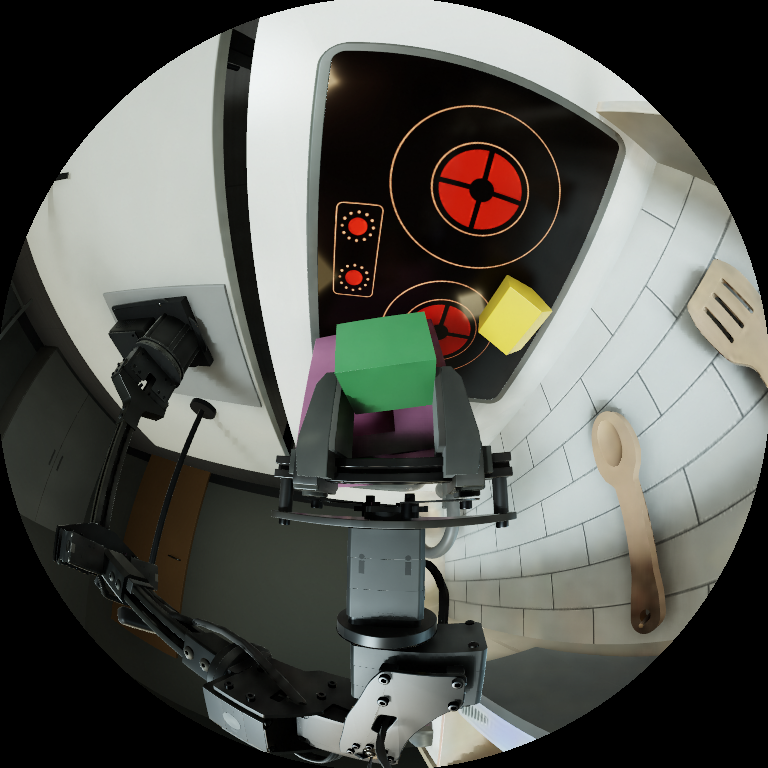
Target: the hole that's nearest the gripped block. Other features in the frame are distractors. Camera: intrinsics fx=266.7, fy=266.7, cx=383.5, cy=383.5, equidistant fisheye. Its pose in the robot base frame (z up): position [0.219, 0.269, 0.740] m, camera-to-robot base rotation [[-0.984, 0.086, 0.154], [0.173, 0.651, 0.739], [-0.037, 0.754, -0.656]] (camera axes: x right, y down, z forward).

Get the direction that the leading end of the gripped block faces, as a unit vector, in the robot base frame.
[0.05, 0.99, -0.17]
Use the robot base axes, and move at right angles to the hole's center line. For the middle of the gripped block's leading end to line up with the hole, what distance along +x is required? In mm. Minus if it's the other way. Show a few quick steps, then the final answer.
Move right ≈ -22.9 mm, along [-0.95, 0.00, -0.32]
Move farther from the camera ≈ 3.9 mm, along [0.32, 0.00, -0.95]
x: -22.9 × -0.95 + 3.9 × 0.32 = 23.0 mm
Answer: 23.0
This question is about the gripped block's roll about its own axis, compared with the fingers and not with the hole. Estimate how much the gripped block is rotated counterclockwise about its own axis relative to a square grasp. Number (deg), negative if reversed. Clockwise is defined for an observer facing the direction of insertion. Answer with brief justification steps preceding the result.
Across its leading end, its midline runs from (355, 391) to (429, 382)
Square in the fingers, that would run from (355, 388) to (429, 385)
So it's rolled about 6° counterclockwise
Answer: 6
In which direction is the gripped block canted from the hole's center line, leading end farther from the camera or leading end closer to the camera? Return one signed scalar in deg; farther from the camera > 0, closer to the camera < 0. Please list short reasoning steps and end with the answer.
Leading end at (391, 387)
30 mm back along its center line: (384, 350)
If it were straight, that would be at (381, 341)
The difference has a component of 7.9 px closer to the camera
At about 1.53 px/mm, that's 7.9 / 1.53 = 5.2 mm
Its tail end leans asin(5.2 / 30) = 10° that way, so its leading end points farther from the camera
Answer: 10
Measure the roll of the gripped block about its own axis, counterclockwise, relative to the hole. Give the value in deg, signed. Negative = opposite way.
0
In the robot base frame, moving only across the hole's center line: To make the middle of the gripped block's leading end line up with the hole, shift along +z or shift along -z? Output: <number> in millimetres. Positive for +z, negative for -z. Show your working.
Move right ≈ -22.9 mm, along [-0.95, 0.00, -0.32]
Move farther from the camera ≈ 3.9 mm, along [0.32, 0.00, -0.95]
z: -22.9 × -0.32 + 3.9 × -0.95 = 3.6 mm
Answer: 3.6
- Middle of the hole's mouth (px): (355, 413)
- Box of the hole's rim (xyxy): [317, 386, 395, 440]
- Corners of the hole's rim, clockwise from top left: (322, 397), (391, 386), (395, 431), (317, 440)
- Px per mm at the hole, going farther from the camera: 1.4
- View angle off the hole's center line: 39°
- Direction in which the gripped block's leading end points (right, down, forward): [0.13, 0.52, 0.84]
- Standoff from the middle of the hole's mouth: 15.5 mm
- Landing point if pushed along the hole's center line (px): (396, 405)
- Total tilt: 10°
